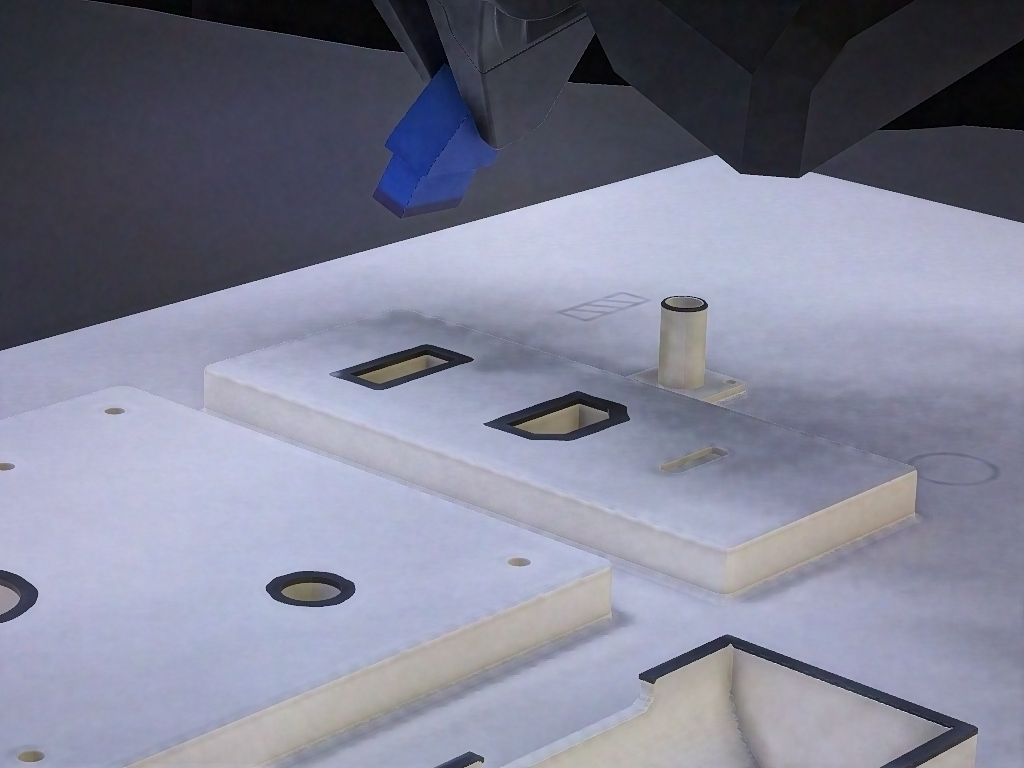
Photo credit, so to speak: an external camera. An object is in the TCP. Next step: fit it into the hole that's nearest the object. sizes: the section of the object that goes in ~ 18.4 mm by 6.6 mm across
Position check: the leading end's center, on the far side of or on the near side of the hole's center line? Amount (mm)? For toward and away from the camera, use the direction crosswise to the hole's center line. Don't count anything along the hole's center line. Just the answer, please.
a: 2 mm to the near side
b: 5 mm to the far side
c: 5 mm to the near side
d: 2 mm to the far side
b

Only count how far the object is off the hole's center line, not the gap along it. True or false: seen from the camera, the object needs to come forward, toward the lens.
True

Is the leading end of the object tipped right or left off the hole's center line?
Left

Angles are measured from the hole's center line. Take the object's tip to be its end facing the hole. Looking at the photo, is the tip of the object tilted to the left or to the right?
To the left.

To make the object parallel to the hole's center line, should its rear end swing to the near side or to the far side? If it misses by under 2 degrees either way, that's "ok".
Far side

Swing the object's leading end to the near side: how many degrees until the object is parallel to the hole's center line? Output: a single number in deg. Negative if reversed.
9

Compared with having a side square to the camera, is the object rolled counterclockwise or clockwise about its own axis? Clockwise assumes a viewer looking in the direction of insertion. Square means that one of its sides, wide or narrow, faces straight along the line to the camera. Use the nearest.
Clockwise

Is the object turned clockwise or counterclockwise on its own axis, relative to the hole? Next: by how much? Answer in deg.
10 degrees counterclockwise

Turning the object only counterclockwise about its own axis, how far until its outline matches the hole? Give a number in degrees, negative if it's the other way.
-10
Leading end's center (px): [415, 202]
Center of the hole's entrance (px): [403, 366]
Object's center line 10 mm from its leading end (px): [439, 153]
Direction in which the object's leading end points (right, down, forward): [-0.43, 0.80, 0.41]
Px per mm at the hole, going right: 5.8
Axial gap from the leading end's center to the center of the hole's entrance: 28 mm
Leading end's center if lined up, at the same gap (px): [405, 209]
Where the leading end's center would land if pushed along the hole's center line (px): [413, 358]
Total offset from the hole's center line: 5 mm
